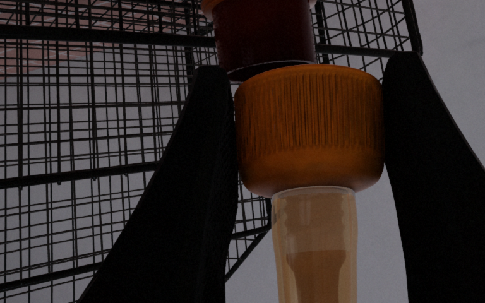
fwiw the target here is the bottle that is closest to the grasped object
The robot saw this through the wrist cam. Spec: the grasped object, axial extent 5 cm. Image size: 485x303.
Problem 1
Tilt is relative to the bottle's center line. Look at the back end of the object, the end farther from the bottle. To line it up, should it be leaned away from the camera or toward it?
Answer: Away
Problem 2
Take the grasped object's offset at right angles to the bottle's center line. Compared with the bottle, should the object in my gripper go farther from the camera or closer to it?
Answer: It should go farther from the camera.
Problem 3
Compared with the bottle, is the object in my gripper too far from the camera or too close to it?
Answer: It's too close to the camera.
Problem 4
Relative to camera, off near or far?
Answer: Near
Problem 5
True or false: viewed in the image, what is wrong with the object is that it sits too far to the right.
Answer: True
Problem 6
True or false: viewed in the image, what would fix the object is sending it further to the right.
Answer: False
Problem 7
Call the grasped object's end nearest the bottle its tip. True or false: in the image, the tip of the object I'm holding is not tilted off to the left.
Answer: True
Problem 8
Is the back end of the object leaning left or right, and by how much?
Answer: Left, 5°
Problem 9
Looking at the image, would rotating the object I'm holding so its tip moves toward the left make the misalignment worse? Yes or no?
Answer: No
